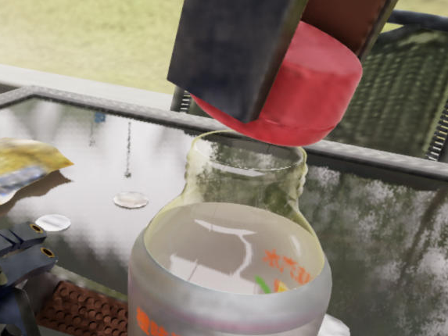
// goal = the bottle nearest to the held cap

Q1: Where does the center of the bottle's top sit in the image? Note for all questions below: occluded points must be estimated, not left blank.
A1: [247, 148]
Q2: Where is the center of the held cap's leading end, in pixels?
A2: [254, 106]
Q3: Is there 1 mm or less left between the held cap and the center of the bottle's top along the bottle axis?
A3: No
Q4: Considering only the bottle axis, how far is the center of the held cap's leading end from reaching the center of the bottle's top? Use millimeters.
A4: 11 mm
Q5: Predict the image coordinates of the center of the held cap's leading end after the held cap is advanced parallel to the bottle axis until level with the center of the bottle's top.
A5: [247, 148]
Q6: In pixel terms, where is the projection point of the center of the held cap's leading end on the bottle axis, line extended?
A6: [255, 106]
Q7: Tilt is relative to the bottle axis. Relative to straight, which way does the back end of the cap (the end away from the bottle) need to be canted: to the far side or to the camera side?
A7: Far side
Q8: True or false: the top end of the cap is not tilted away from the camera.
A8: True
